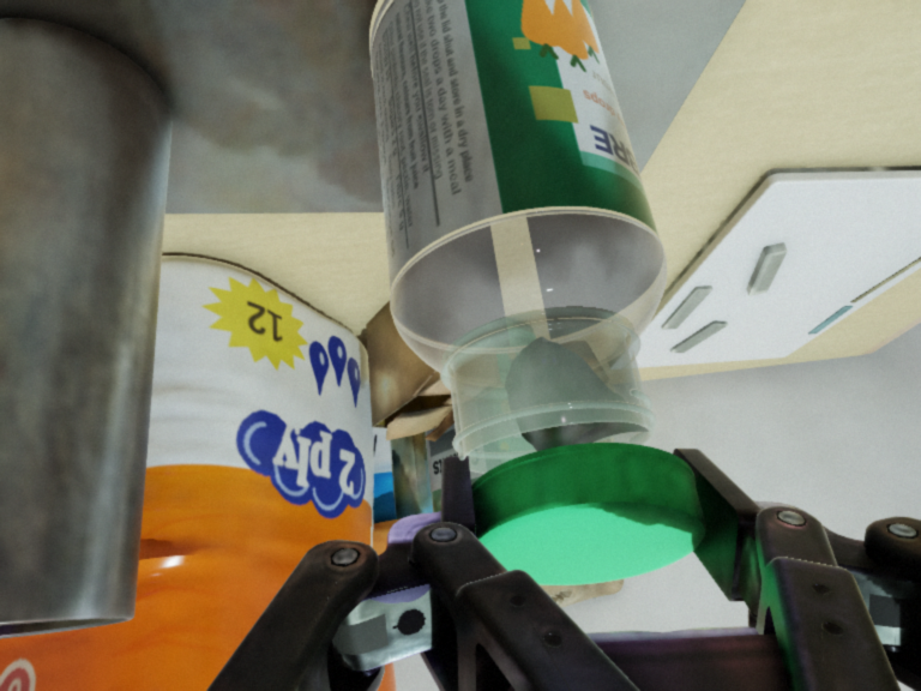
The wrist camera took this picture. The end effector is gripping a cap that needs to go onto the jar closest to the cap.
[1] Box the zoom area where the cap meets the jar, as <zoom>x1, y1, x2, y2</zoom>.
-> <zoom>380, 300, 720, 640</zoom>
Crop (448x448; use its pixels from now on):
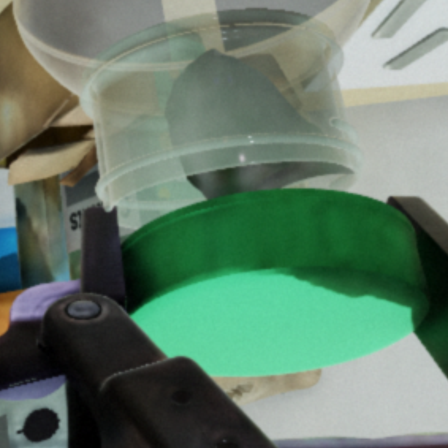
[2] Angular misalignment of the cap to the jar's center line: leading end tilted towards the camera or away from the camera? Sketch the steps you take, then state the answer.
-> If it were straight, the cap would be seen about 82° from end-on
It's seen about 67° from end-on
Its back end leans 82 - 67 = 15° towards the camera, so its leading end points away from the camera
Answer: Away
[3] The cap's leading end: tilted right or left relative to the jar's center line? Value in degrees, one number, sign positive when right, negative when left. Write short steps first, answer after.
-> Leading end at (260, 262)
10 mm back along its center line: (268, 311)
If it were straight, that would be at (270, 314)
The difference has a component of 1.4 px left
At about 5.27 px/mm, that's 1.4 / 5.27 = 0.3 mm
Its back end leans asin(0.3 / 10) = 2° that way, so its leading end points right
Answer: 2
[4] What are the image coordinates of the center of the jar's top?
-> (231, 200)
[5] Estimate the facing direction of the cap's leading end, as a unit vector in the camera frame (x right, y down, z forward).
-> [-0.04, -0.78, 0.62]
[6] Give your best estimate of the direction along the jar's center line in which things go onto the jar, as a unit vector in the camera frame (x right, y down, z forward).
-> [-0.12, -0.91, 0.41]
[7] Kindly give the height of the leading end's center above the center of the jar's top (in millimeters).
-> 12.5 mm
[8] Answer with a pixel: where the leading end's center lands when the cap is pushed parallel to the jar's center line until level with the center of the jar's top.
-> (248, 200)
